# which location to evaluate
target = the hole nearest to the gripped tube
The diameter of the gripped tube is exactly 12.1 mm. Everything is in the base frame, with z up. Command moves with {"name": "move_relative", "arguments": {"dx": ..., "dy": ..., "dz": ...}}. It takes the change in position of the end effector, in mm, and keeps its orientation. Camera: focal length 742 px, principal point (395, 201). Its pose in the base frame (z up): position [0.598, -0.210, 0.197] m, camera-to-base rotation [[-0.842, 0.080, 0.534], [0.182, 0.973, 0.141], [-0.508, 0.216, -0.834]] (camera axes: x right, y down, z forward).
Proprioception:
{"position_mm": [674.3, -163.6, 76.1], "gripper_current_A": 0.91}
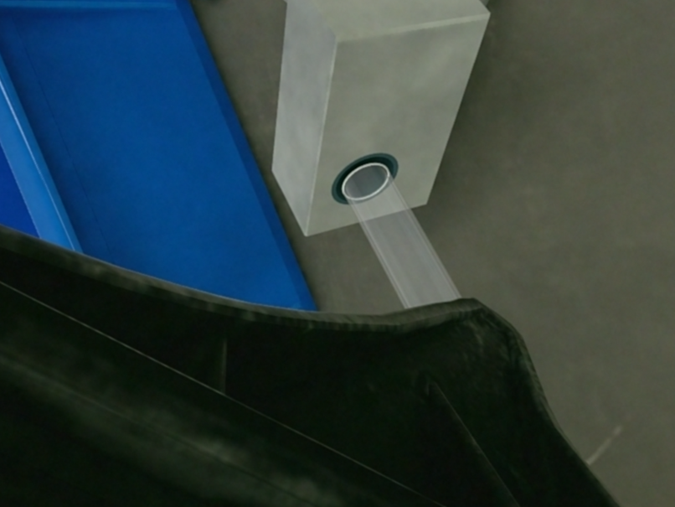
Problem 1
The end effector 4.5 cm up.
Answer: {"name": "move_relative", "arguments": {"dx": 0.0, "dy": 0.0, "dz": 45.0}}
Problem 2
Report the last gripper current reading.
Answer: 0.91 A
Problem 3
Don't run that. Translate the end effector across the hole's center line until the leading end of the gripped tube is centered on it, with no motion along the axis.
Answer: {"name": "move_relative", "arguments": {"dx": 0.0, "dy": 0.2, "dz": -0.4}}
